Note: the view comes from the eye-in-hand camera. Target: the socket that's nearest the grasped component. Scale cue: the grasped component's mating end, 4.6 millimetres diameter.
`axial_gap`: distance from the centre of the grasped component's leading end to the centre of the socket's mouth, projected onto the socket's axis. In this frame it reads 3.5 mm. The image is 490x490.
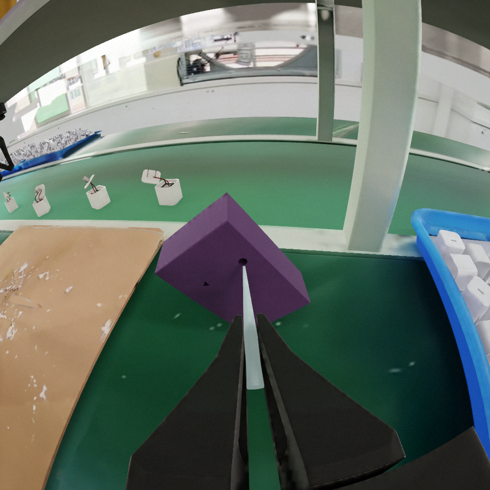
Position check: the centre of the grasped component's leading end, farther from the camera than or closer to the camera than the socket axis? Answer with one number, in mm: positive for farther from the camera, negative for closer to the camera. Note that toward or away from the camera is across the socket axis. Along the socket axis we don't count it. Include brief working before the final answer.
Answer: Leading end at (244, 266), socket at (242, 261)
Gap along the axis ≈ 3.5 mm
Pushed straight in, it lands at (243, 262)
Its miss has a component of 0.6 px farther from the camera
Scale that way ≈ 1.31 px/mm
Offset = 0.6 / 1.31 = 0.5 mm
Answer: +0.5

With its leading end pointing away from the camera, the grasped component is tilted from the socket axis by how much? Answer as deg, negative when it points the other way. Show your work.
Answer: Leading end at (244, 266)
50 mm back along its center line: (252, 354)
If it were straight, that would be at (252, 349)
The difference has a component of 5.8 px farther from the camera
At about 0.99 px/mm, that's 5.8 / 0.99 = 5.9 mm
Its back end leans asin(5.9 / 50) = 7° that way, so its leading end points closer to the camera
Answer: -7

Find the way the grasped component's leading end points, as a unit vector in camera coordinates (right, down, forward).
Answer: [-0.07, -0.71, 0.70]
